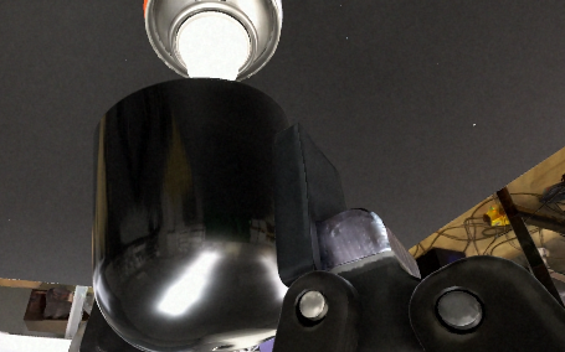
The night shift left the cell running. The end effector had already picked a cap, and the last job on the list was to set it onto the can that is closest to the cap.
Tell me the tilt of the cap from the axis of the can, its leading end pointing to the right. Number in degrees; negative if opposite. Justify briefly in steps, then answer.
Leading end at (196, 149)
50 mm back along its center line: (221, 336)
If it were straight, that would be at (185, 335)
The difference has a component of 36.3 px to the right
At about 4.82 px/mm, that's 36.3 / 4.82 = 7.5 mm
Its back end leans asin(7.5 / 50) = 9° that way, so its leading end points to the left
Answer: -9

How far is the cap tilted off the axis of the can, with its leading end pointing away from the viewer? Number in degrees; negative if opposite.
-4

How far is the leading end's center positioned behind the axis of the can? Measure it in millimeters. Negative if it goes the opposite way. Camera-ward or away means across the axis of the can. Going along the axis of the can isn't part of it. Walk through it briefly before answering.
Leading end at (196, 149), can at (212, 71)
Gap along the axis ≈ 39.9 mm
Pushed straight on, it lands at (201, 58)
Its miss has a component of 11.4 px toward the viewer
Scale that way ≈ 2.48 px/mm
Offset = 11.4 / 2.48 = 4.6 mm
Answer: -4.6
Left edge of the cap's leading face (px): (93, 155)
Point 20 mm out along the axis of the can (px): (211, 112)
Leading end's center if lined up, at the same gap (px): (209, 161)
